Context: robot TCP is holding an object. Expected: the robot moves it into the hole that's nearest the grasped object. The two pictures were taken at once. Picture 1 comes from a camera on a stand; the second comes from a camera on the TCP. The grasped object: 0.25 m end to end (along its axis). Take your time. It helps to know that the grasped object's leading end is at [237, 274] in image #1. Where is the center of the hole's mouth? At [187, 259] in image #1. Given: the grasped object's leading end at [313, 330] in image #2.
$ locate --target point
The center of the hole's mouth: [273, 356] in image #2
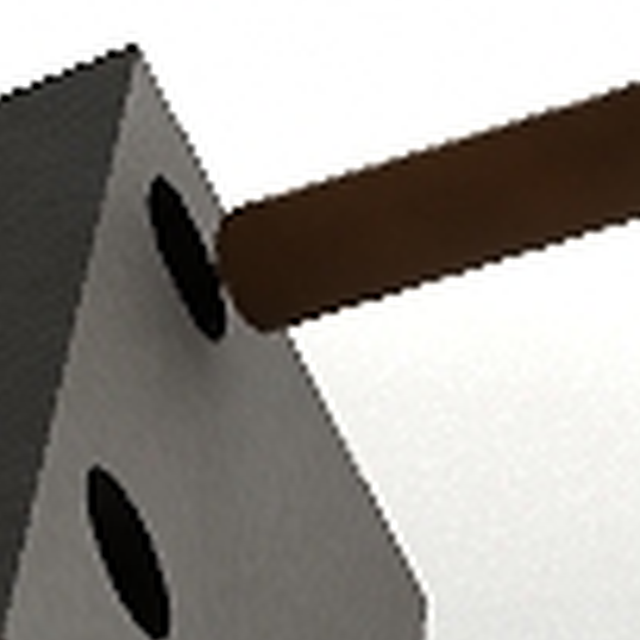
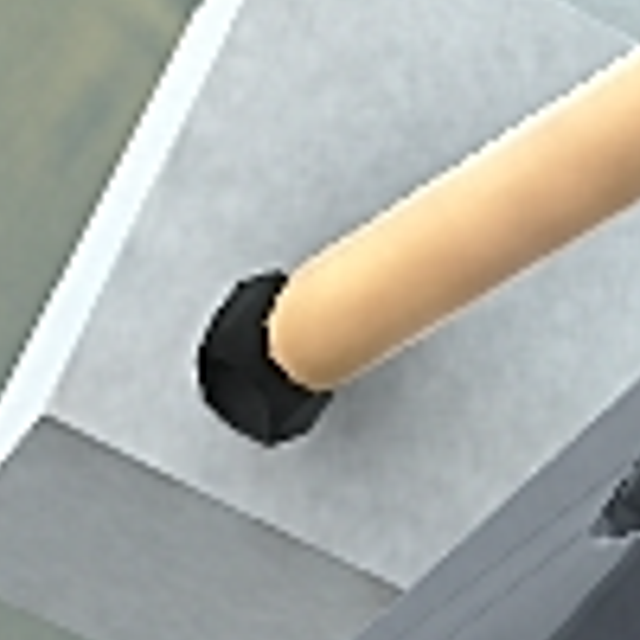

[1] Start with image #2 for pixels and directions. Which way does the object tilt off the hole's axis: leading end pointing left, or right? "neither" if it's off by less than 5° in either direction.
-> Left

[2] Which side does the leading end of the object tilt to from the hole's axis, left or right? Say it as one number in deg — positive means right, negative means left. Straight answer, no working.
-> -10

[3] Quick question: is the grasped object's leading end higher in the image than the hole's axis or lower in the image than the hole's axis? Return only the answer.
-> Higher

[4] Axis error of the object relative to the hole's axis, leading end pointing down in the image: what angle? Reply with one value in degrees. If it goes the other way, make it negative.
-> -1

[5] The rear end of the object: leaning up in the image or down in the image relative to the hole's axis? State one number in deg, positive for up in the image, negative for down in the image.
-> -1
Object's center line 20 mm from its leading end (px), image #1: [560, 174]
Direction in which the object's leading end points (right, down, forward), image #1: [-0.92, 0.25, 0.32]
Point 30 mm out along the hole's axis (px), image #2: [449, 165]
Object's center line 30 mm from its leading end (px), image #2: [563, 174]
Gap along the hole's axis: 3 mm
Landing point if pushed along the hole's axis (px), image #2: [300, 345]
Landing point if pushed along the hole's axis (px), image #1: [195, 290]
